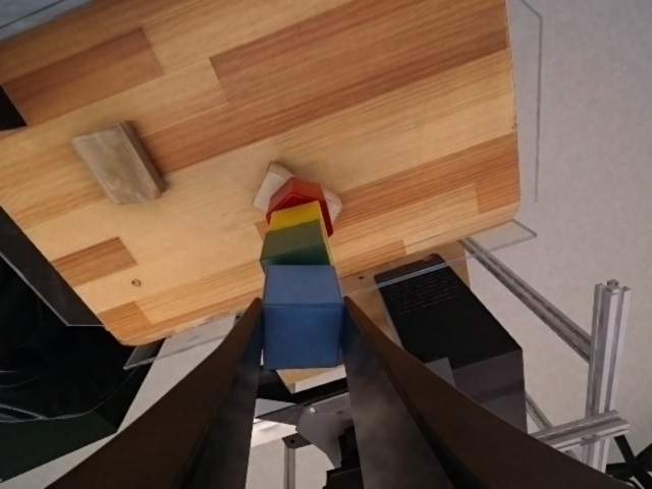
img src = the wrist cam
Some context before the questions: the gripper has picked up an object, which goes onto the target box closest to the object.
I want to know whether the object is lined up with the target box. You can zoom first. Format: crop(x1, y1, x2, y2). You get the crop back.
crop(190, 190, 370, 370)
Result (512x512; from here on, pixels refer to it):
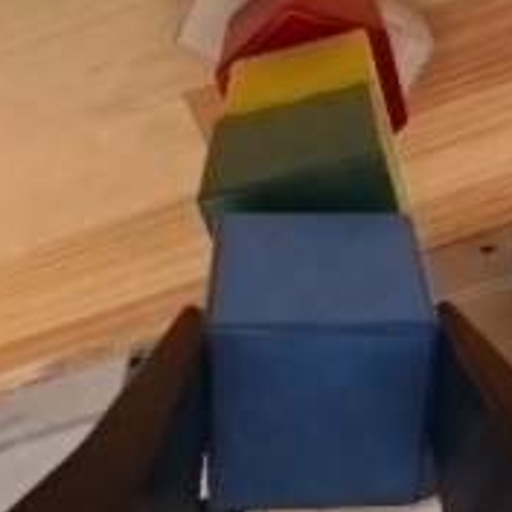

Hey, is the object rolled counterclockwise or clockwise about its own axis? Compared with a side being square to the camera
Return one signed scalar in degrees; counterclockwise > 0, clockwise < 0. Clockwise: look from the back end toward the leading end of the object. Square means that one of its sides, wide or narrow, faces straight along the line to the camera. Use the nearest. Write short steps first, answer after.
Across its leading end, its midline runs from x=218, y=297 to x=406, y=295
Square to the camera, that would run from x=218, y=302 to x=406, y=290
So it's rolled about 4° clockwise
=> -4

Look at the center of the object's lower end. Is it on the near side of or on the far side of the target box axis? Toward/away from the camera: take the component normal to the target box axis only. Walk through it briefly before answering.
Leading end at x=313, y=296, target box at x=313, y=254
Gap along the axis ≈ 3.8 mm
Pushed straight on, it lands at x=312, y=282
Its miss has a component of 28.0 px to the far side
Scale that way ≈ 5.43 px/mm
Offset = 28.0 / 5.43 = 5.2 mm
=> Far side

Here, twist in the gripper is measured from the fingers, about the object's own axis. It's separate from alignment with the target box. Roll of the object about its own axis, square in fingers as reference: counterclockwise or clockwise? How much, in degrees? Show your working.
Across its leading end, its midline runs from x=218, y=297 to x=406, y=295
Square in the fingers, that would run from x=218, y=298 to x=406, y=295
So it's rolled about 1° clockwise
=> Clockwise, 1 degree

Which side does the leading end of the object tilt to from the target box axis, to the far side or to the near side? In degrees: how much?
Near side, 1 degree

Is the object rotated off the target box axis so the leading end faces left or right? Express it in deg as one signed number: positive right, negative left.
-1

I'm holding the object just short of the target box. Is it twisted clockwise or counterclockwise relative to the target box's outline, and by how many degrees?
Clockwise, 16 degrees.

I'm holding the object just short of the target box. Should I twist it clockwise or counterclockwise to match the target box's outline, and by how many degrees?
Counterclockwise, 16 degrees.

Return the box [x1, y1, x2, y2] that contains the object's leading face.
[215, 209, 413, 376]

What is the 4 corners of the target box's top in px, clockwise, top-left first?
x=193, y=199, x=383, y=152, x=423, y=305, x=249, y=347

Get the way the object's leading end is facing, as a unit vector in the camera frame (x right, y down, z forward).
[-0.10, -0.45, 0.89]

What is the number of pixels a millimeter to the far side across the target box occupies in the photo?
5.5

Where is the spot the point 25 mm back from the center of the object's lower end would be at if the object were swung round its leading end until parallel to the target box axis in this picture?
x=316, y=410
